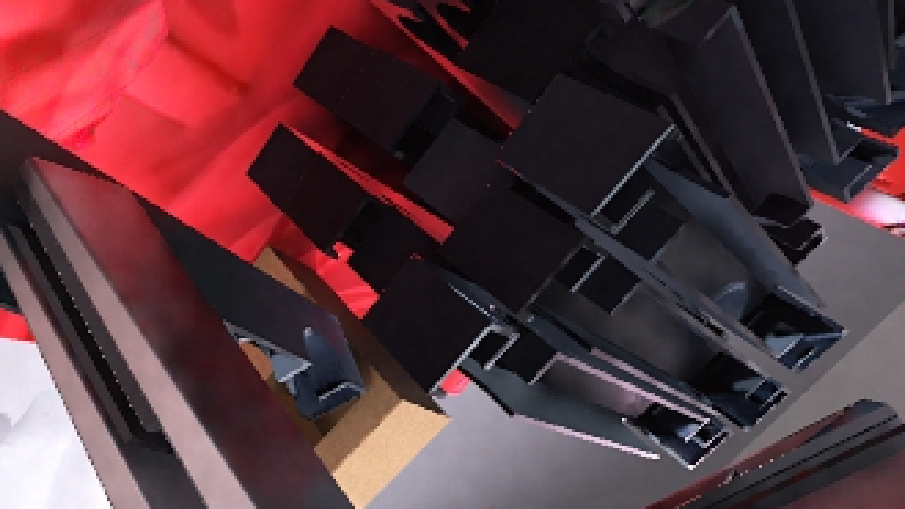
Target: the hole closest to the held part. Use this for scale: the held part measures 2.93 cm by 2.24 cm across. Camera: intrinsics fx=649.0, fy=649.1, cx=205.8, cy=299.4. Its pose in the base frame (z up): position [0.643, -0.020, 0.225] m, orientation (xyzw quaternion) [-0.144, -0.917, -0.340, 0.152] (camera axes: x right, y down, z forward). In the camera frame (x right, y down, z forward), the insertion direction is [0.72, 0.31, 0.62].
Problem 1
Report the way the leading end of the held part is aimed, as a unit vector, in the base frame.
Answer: [-0.58, 0.81, -0.09]
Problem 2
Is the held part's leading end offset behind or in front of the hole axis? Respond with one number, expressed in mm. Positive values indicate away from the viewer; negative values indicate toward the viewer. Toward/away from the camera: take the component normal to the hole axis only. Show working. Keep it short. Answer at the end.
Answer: Leading end at (323,368), hole at (307,391)
Gap along the axis ≈ 3.0 mm
Pushed straight in, it lands at (329,370)
Its miss has a component of 13.9 px toward the viewer
Scale that way ≈ 2.27 px/mm
Offset = 13.9 / 2.27 = 6.1 mm
Final answer: -6.1
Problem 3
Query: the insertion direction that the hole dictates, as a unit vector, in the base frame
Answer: [-0.66, 0.75, 0.00]
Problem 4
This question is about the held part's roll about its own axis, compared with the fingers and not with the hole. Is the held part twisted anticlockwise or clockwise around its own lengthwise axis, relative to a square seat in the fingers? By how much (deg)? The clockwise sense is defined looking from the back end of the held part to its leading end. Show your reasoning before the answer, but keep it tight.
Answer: Across its leading end, its midline runs from (297,383) to (351,352)
Square in the fingers, that would run from (298,386) to (350,349)
So it's rolled about 6° clockwise
Final answer: clockwise, 6 degrees
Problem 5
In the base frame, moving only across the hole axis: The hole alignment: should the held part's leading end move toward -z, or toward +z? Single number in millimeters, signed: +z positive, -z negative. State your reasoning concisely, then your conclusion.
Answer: Move toward the bottom of the picture ≈ 9.4 mm, along [0.67, 0.59, 0.45]
Move away from the viewer ≈ 6.1 mm, along [0.34, 0.30, -0.89]
z: 9.4 × 0.45 + 6.1 × -0.89 = -1.2 mm
Final answer: -1.2
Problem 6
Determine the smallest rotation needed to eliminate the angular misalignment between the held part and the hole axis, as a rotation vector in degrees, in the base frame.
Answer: [4, 3, 5]
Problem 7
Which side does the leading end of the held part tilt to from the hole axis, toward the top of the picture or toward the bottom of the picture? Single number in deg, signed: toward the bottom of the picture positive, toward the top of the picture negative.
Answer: 2
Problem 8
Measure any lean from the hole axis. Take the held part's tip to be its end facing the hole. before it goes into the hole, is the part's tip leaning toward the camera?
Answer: no
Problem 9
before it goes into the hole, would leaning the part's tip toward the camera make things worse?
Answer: no
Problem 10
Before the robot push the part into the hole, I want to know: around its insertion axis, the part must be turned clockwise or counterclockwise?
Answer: Counterclockwise
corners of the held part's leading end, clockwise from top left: (284,348), (336,316), (368,390), (311,421)
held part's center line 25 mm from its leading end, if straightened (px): (275,349)
